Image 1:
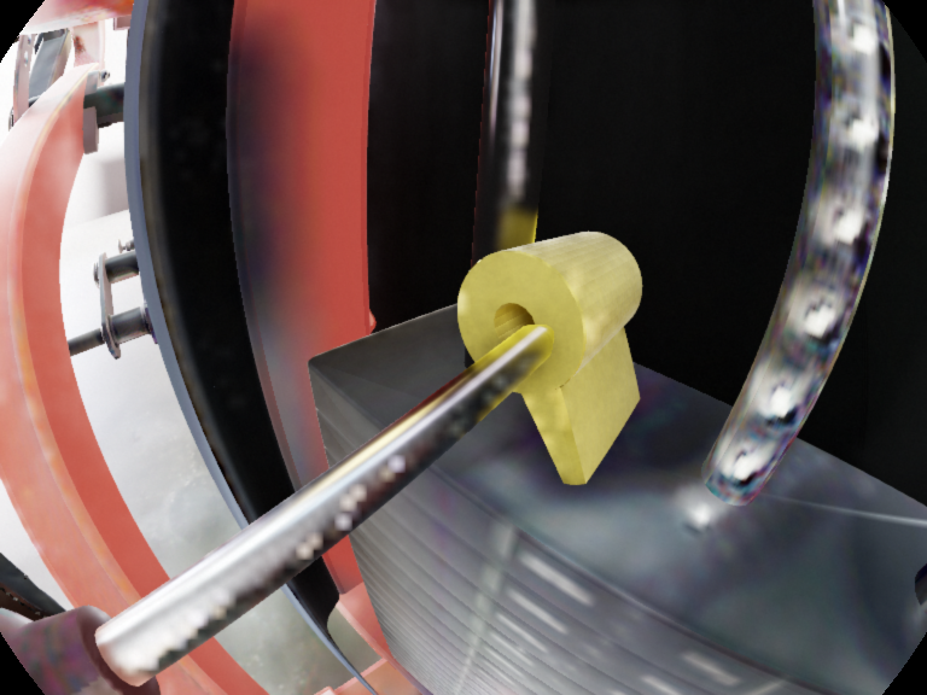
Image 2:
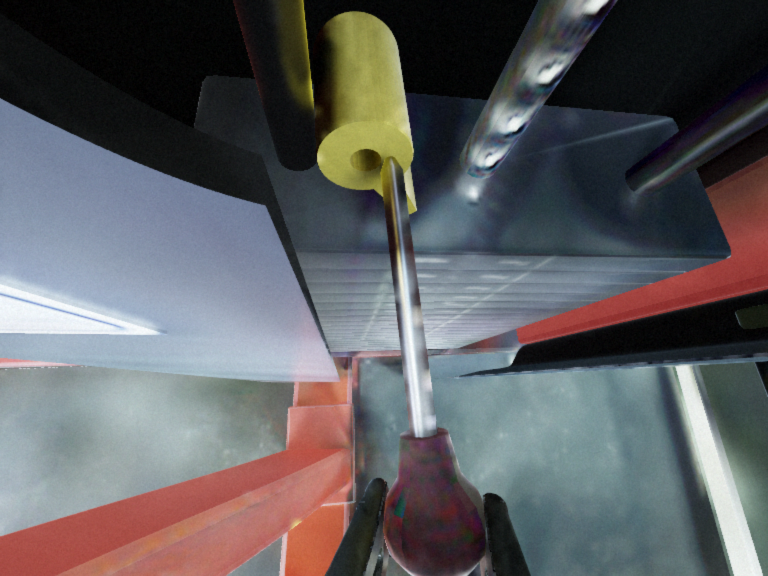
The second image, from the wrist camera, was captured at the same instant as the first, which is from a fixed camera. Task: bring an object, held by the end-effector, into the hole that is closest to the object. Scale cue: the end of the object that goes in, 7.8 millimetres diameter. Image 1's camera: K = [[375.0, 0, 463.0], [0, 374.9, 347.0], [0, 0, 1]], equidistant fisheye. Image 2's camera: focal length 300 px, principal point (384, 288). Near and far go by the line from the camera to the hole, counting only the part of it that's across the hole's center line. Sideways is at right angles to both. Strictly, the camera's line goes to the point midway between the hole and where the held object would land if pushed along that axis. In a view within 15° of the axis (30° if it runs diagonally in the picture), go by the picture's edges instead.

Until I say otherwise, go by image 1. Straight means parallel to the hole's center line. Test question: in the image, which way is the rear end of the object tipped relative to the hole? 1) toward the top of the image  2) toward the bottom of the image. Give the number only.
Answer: 2
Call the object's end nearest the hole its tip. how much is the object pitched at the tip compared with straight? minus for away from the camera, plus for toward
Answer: +3°
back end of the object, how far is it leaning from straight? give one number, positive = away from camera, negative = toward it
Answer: +3°
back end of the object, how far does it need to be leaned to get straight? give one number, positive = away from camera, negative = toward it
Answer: -3°
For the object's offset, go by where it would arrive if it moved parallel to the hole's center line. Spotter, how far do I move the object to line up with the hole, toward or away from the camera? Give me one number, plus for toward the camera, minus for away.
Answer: -7 mm
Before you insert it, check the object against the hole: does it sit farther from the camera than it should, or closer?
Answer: Closer
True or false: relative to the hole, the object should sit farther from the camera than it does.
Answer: True
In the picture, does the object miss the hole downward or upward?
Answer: It misses downward in the picture.
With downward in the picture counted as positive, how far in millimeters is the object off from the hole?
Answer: +5 mm
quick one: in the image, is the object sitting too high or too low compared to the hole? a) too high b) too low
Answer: b
